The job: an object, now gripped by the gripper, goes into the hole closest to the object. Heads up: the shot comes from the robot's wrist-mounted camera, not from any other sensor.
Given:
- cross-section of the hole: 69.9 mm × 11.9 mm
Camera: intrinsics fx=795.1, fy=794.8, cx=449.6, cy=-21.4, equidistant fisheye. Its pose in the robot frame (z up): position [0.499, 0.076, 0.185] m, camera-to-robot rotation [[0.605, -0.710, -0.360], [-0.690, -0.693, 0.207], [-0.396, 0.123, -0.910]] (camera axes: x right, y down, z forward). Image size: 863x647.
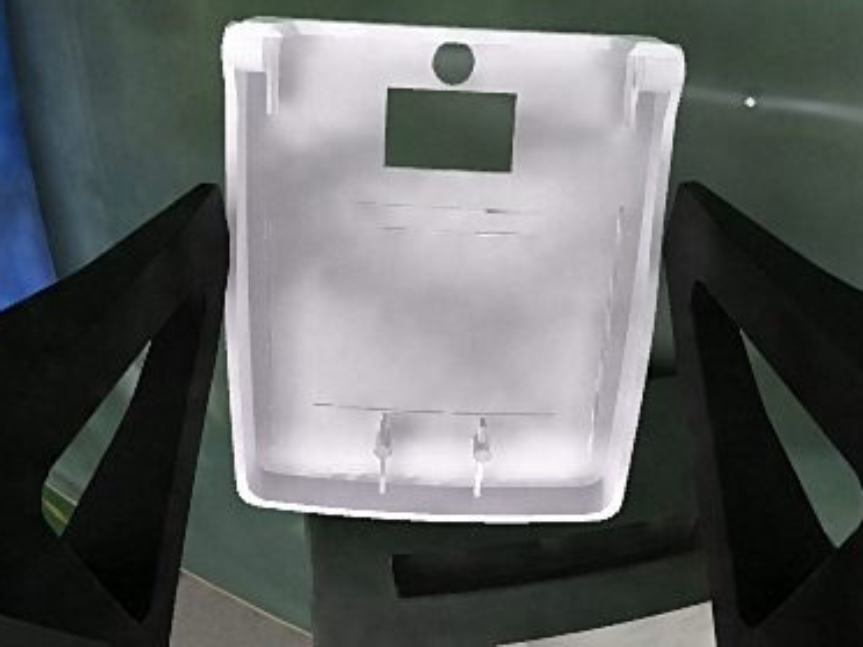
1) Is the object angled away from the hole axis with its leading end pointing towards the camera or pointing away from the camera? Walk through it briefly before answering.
If it were straight, the object would be seen about 43° from end-on
It's seen about 49° from end-on
Its back end leans 49 - 43 = 6° away from the camera, so its leading end points towards the camera
Final answer: Towards
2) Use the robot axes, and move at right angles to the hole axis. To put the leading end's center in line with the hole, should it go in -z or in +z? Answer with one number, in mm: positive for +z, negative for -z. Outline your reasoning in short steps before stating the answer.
Move right ≈ 26.9 mm, along [0.59, -0.77, -0.25]
Move away from the camera ≈ 11.6 mm, along [-0.15, 0.20, -0.97]
z: 26.9 × -0.25 + 11.6 × -0.97 = -18.0 mm
Final answer: -18.0
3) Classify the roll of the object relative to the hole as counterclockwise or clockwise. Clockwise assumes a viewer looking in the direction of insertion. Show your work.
Across its leading end, its midline runs from (248, 489) to (609, 504)
Matched to the hole, that would run from (244, 509) to (601, 486)
So it's rolled about 10° clockwise
Final answer: Clockwise
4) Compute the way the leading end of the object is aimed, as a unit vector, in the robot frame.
[-0.76, -0.64, 0.09]
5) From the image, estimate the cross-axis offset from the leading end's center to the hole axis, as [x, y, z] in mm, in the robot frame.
[14.1, -18.3, -18.0]
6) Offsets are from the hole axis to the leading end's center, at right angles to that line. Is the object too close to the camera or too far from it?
Too close
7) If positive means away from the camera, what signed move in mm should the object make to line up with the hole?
+11.6 mm
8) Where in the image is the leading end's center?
(429, 505)
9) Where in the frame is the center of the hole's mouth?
(563, 556)
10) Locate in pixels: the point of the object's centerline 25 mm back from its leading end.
(435, 396)
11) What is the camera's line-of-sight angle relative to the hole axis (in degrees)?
40
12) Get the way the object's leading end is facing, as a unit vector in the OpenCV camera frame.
[-0.05, 1.00, 0.06]
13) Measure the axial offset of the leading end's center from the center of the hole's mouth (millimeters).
24.3
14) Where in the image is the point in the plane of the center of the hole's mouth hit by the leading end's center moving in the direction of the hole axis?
(423, 581)
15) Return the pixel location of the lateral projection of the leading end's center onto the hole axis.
(580, 479)
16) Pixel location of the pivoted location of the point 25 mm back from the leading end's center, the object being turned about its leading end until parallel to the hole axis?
(435, 405)
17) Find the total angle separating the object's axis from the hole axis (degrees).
6
